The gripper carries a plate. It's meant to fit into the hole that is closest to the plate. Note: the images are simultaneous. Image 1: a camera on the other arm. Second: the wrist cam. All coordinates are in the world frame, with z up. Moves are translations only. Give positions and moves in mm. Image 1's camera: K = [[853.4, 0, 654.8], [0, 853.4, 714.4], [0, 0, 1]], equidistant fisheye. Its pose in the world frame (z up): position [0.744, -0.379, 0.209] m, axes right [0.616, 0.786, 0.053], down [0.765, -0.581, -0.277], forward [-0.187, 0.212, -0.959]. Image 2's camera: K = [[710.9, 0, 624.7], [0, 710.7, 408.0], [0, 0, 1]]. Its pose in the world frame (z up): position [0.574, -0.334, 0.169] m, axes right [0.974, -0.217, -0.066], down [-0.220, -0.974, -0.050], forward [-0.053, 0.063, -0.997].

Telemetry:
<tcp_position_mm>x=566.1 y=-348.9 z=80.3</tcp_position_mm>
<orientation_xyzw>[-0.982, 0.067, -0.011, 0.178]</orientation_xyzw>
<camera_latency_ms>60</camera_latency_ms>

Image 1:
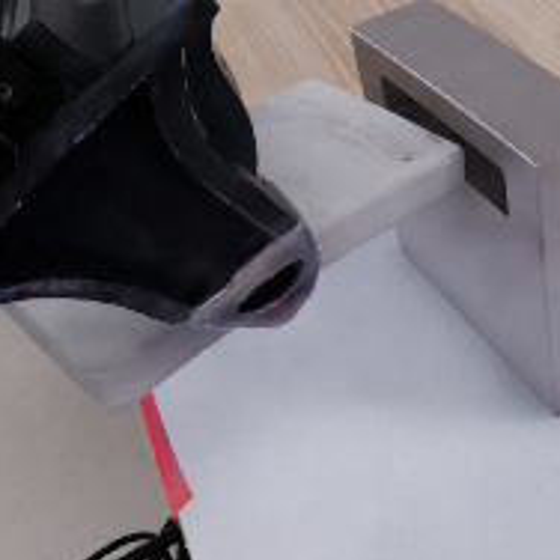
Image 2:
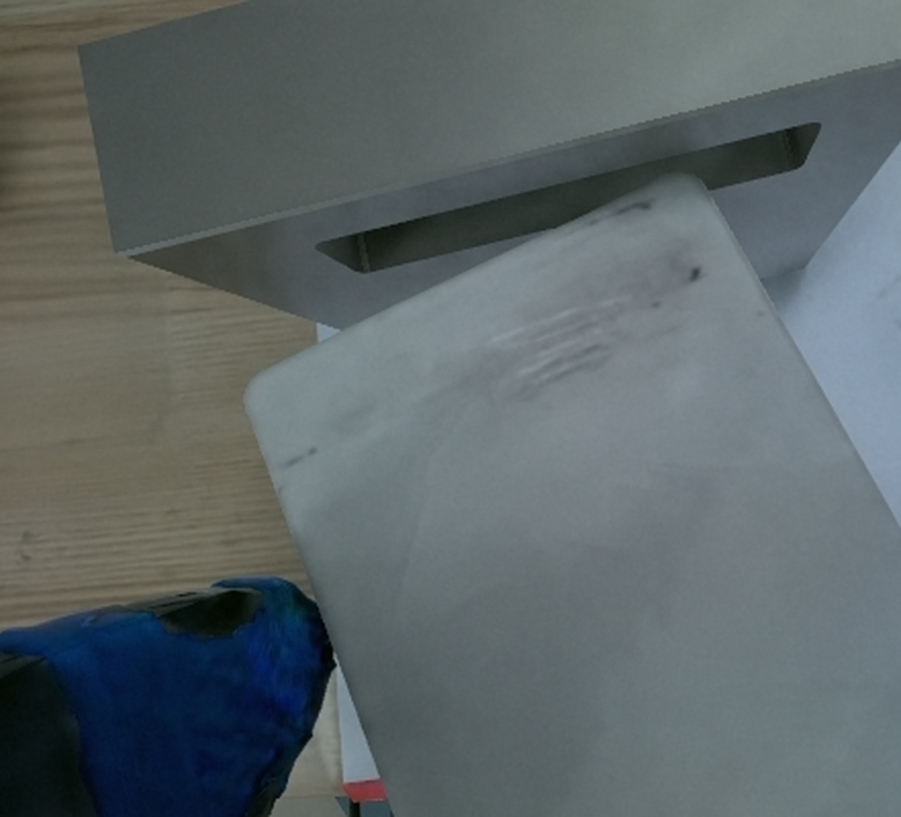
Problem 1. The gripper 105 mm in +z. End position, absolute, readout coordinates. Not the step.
x=566.1 y=-348.9 z=185.3
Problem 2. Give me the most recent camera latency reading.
60 ms
